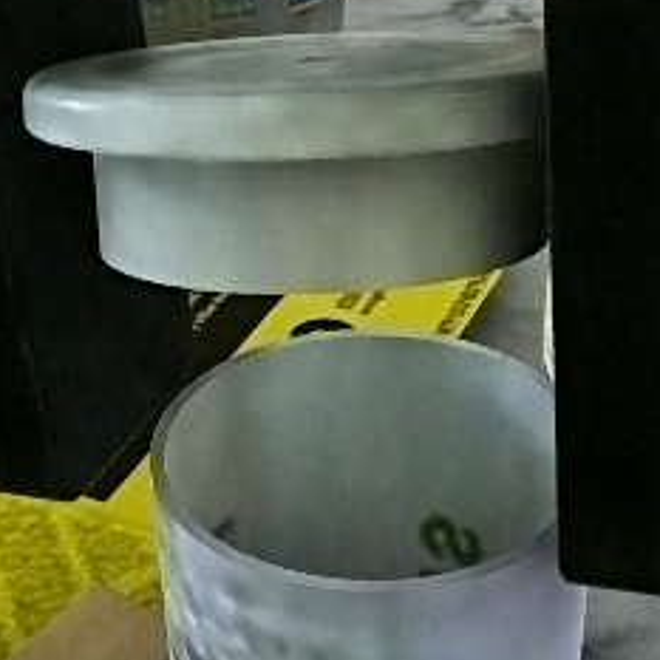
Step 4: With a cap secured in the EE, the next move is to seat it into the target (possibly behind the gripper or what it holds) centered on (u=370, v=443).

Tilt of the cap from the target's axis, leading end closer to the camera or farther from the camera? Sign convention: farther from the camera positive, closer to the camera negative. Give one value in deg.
-15
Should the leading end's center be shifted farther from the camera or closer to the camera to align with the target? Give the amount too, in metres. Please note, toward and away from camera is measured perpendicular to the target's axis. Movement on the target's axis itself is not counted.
0.0003 m farther
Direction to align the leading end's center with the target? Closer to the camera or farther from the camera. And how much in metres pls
0.0003 m farther
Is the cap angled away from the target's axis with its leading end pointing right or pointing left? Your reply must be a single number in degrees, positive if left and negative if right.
-1
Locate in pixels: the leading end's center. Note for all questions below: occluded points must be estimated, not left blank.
[322, 236]
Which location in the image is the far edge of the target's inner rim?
[366, 335]
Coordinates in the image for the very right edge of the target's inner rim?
[582, 442]
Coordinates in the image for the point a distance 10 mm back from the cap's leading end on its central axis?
[316, 73]
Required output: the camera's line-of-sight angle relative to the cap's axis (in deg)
77
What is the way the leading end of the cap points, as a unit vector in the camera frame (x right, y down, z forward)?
[0.05, 0.96, 0.26]
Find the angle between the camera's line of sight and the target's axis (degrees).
54
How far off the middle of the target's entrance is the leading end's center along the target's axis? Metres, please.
0.0159 m
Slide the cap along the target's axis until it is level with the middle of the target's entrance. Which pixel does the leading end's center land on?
[327, 446]
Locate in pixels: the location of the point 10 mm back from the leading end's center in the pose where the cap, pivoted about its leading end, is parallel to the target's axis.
[318, 83]
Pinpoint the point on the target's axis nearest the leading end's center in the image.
[369, 233]
